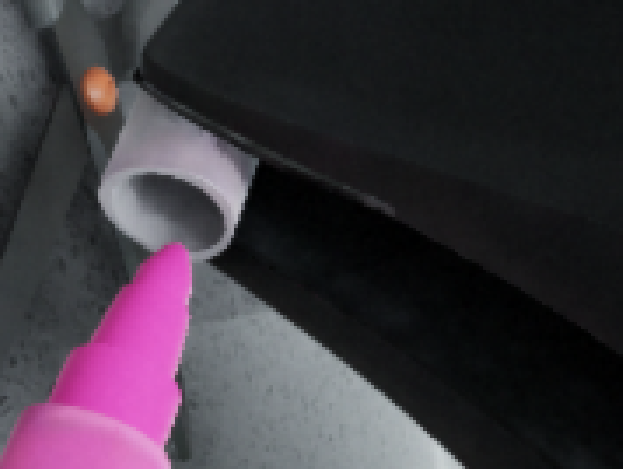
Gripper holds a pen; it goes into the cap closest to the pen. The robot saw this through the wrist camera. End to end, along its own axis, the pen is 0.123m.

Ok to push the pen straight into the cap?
Not yet. Shift the pen 2 mm to the left. Then guide it straight in.

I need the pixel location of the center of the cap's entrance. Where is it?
(168, 213)

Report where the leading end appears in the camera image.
(178, 245)

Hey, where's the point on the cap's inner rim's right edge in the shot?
(224, 234)

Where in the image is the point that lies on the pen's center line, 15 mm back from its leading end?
(130, 362)

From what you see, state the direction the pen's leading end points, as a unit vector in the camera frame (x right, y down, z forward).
[0.38, -0.74, 0.55]

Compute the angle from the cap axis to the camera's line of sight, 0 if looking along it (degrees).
52.4

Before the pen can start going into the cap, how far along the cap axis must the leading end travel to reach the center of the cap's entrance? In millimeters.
4 mm

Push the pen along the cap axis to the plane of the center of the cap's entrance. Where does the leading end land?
(189, 216)
